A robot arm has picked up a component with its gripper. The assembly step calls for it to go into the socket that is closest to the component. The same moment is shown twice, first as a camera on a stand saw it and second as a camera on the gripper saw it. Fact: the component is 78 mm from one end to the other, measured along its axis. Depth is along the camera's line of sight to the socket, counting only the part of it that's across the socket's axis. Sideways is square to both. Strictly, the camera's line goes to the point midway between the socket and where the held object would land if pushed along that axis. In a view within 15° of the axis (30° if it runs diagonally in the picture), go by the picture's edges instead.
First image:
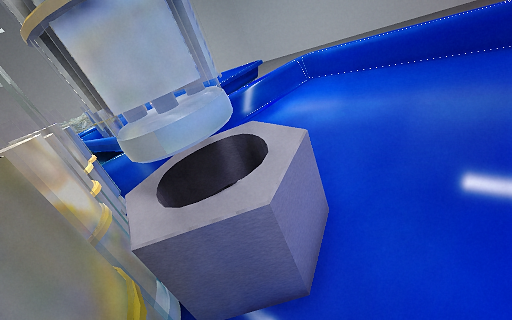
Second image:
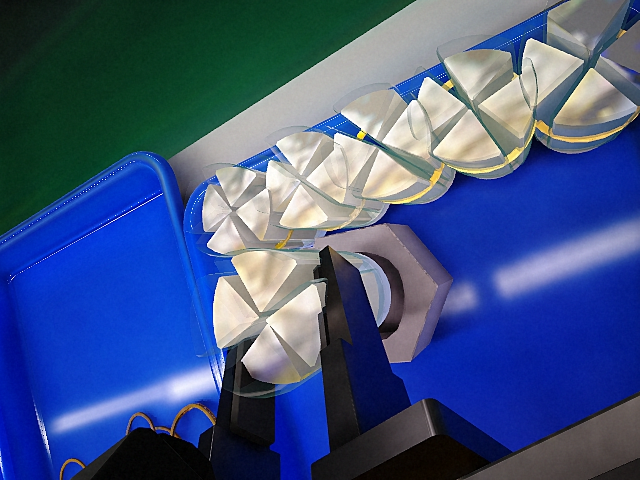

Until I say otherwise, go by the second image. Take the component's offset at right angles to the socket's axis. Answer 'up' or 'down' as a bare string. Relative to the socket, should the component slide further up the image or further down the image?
down
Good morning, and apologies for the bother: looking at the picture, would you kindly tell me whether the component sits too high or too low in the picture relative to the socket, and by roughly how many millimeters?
Too high, by 2 mm
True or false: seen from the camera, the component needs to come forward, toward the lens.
False
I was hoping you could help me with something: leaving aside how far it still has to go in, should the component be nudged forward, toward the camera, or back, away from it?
back
